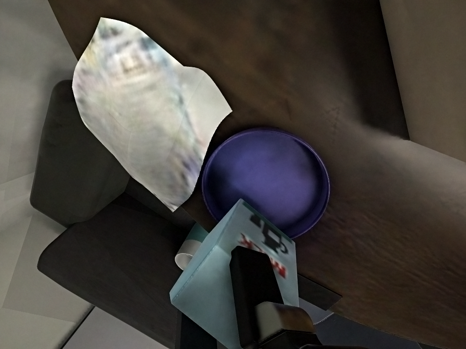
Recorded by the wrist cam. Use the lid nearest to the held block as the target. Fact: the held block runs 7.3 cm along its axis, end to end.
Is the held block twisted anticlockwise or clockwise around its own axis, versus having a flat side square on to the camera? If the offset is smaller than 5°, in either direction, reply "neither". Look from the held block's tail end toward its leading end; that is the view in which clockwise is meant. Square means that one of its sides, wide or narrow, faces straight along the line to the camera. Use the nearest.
clockwise
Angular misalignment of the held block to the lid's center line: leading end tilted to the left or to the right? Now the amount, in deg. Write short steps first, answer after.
Leading end at (247, 239)
50 mm back along its center line: (228, 296)
If it were straight, that would be at (237, 303)
The difference has a component of 9.3 px to the left
At about 1.88 px/mm, that's 9.3 / 1.88 = 4.9 mm
Its tail end leans asin(4.9 / 50) = 6° that way, so its leading end points to the right
=> right, 6°
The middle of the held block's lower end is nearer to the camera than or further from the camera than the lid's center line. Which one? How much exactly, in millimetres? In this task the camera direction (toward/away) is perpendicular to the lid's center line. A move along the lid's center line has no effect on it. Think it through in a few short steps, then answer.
Leading end at (247, 239), lid at (262, 193)
Gap along the axis ≈ 13.1 mm
Pushed straight in, it lands at (249, 228)
Its miss has a component of 36.9 px further from the camera
Scale that way ≈ 1.08 px/mm
Offset = 36.9 / 1.08 = 34.2 mm
=> further, 34.2 mm
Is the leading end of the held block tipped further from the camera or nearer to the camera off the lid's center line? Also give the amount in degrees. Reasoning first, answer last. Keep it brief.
Leading end at (247, 239)
50 mm back along its center line: (228, 296)
If it were straight, that would be at (237, 303)
The difference has a component of 4.1 px nearer to the camera
At about 1.24 px/mm, that's 4.1 / 1.24 = 3.3 mm
Its tail end leans asin(3.3 / 50) = 4° that way, so its leading end points further from the camera
=> further, 4°
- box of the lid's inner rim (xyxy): [203, 132, 327, 241]
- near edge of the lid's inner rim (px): (271, 132)
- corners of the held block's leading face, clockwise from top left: (241, 197), (296, 242), (254, 277), (205, 237)
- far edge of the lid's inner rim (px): (254, 240)
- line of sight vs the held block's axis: 38°
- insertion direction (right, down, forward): [0.18, -0.39, 0.90]
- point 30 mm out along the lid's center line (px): (259, 216)
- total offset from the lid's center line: 34.7 mm
